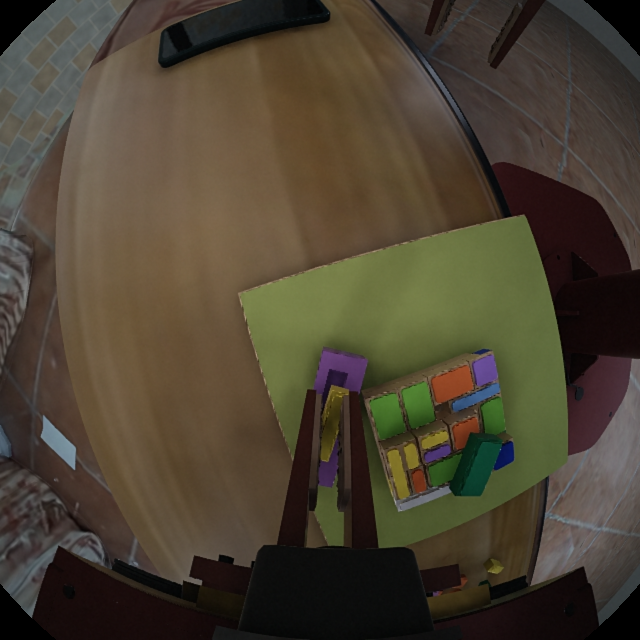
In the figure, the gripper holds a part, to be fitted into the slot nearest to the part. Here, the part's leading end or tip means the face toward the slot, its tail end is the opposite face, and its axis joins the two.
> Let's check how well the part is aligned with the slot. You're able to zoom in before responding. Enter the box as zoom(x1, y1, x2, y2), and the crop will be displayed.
zoom(260, 360, 420, 520)
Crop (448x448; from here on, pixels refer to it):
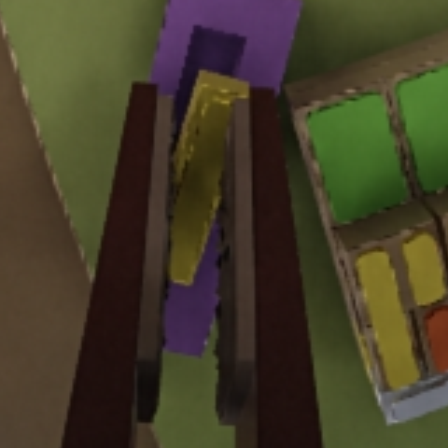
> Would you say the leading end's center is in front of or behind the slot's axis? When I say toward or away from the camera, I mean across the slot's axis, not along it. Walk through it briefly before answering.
Leading end at [195, 168], slot at [196, 126]
Gap along the axis ≈ 6.0 mm
Pushed straight in, it lands at [194, 156]
Its miss has a component of 30.3 px away from the viewer
Scale that way ≈ 5.72 px/mm
Offset = 30.3 / 5.72 = 5.3 mm
=> Behind
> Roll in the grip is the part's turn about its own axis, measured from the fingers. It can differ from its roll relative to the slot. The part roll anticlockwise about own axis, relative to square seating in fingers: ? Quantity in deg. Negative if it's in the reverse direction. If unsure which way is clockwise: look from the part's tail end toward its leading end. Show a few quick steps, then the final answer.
Across its leading end, its midline runs from [171, 162] to [219, 174]
Square in the fingers, that would run from [170, 167] to [220, 169]
So it's rolled about 13° clockwise
=> -13
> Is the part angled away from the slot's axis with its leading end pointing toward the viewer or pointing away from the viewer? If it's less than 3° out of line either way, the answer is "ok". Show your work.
Leading end at [195, 168]
10 mm back along its center line: [196, 191]
If it were straight, that would be at [196, 190]
The difference has a component of 1.2 px away from the viewer
At about 6.26 px/mm, that's 1.2 / 6.26 = 0.2 mm
Its tail end leans asin(0.2 / 10) = 1° that way, so its leading end points toward the viewer
=> ok
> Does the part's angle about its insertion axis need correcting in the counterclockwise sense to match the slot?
Yes.
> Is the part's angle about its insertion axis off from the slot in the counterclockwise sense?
No.
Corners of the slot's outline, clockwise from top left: [193, 25], [247, 37], [198, 221], [147, 209]
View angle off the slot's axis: 16°
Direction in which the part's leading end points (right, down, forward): [0.02, 0.00, 1.00]
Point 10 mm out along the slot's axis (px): [197, 144]
